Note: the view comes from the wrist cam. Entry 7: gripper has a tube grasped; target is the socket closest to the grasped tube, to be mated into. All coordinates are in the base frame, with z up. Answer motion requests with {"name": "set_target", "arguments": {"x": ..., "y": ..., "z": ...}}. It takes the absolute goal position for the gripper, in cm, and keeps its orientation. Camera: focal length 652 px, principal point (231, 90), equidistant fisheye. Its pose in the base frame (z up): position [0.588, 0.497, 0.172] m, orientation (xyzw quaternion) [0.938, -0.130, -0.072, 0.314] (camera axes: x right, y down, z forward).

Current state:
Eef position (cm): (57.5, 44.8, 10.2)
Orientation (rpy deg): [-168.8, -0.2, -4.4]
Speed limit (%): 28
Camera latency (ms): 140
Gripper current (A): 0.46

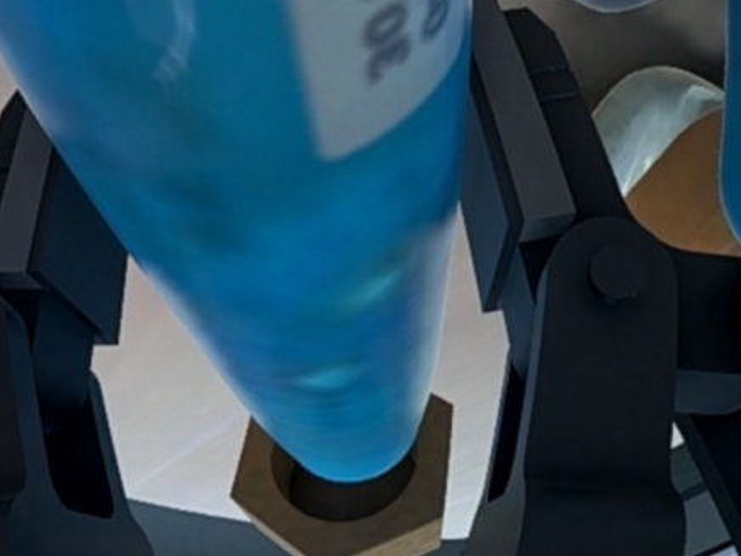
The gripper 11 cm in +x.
{"name": "set_target", "arguments": {"x": 68.5, "y": 44.8, "z": 10.2}}

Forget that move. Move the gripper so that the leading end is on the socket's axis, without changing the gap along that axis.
{"name": "set_target", "arguments": {"x": 57.1, "y": 44.8, "z": 10.8}}
